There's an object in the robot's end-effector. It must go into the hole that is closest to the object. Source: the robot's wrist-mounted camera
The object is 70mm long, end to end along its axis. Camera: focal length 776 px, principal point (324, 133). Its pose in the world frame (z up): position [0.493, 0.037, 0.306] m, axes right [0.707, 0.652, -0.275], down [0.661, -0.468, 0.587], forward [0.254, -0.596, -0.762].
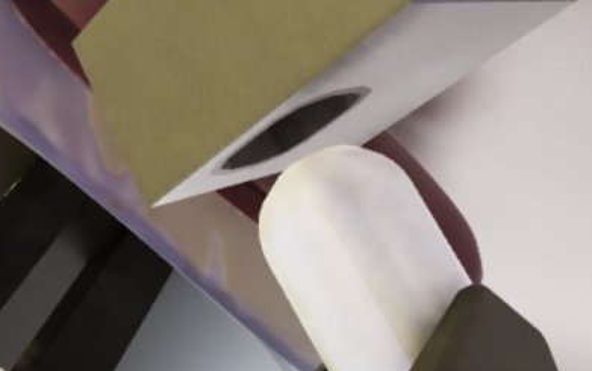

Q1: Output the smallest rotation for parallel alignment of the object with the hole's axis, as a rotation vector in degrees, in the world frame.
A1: [0, -5, 0]

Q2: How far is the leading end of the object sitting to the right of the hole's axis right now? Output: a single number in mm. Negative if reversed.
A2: 0

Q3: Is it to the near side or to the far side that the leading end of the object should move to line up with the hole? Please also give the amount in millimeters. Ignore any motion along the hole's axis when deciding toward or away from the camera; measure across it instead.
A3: 16 mm to the far side

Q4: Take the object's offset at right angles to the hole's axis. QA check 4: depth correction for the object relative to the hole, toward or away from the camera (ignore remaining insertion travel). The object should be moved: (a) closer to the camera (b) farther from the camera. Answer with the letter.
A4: b

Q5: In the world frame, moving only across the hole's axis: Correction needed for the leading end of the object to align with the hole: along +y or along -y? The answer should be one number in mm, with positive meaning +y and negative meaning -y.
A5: -10

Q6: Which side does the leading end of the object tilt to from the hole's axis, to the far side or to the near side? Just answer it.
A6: Near side

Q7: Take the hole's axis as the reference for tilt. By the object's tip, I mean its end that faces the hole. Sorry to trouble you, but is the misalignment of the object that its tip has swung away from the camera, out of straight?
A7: No

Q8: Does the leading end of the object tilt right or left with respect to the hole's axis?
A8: Left
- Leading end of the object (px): (303, 159)
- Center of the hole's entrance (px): (290, 132)
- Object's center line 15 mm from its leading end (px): (355, 250)
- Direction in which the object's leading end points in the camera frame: [-0.50, -0.86, 0.13]
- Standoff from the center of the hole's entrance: 8 mm
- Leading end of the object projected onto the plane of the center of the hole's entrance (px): (279, 112)
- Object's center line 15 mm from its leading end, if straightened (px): (350, 252)
